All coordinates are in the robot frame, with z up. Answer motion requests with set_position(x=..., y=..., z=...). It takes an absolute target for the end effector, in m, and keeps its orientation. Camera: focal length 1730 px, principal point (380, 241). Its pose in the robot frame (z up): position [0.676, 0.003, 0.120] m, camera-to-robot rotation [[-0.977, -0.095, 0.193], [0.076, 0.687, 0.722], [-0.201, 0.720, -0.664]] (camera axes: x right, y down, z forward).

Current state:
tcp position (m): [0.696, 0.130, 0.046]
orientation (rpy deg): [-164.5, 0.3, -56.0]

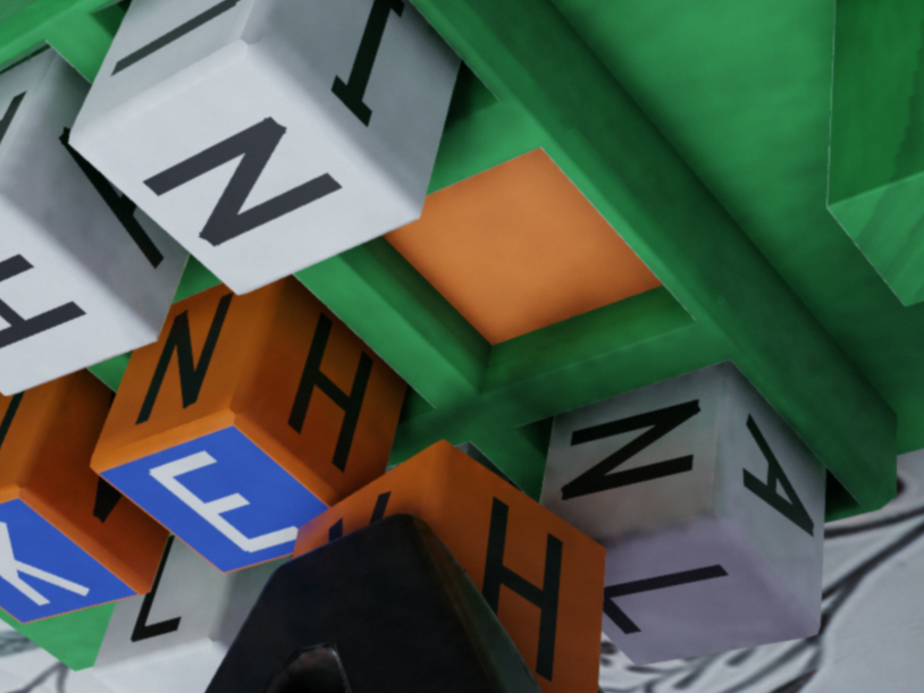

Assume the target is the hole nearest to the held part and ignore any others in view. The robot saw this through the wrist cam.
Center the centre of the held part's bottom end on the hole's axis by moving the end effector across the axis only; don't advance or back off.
set_position(x=0.693, y=0.116, z=0.046)
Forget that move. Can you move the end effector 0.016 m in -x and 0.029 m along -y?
set_position(x=0.680, y=0.101, z=0.046)
